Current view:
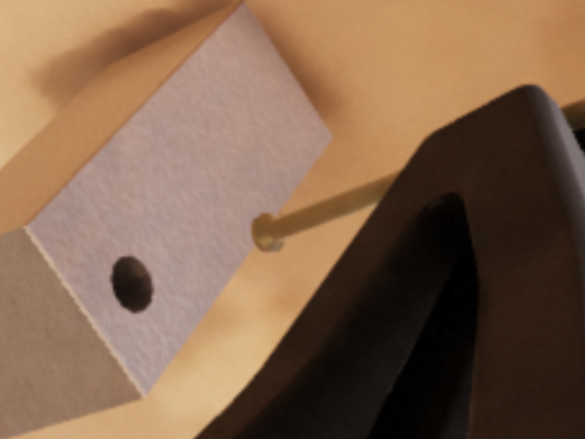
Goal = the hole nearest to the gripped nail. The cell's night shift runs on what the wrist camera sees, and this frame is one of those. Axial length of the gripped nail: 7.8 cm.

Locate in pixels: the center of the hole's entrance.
[132, 284]
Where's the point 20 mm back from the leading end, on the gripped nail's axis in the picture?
[384, 188]
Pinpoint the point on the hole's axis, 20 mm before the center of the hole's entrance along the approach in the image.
[250, 241]
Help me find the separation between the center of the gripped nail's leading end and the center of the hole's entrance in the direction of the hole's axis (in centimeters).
2.2 cm
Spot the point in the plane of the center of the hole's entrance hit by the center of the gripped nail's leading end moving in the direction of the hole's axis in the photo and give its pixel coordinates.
[132, 282]
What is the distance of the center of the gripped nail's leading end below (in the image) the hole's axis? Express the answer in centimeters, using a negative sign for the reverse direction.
0.0
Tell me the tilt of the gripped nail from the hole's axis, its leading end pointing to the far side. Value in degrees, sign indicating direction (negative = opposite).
8
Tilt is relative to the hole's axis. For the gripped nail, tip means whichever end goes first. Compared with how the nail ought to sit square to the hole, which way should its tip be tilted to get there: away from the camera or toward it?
Toward it
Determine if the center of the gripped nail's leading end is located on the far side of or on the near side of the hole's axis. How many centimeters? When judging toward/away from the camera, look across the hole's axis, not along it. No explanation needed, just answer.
0.0 cm
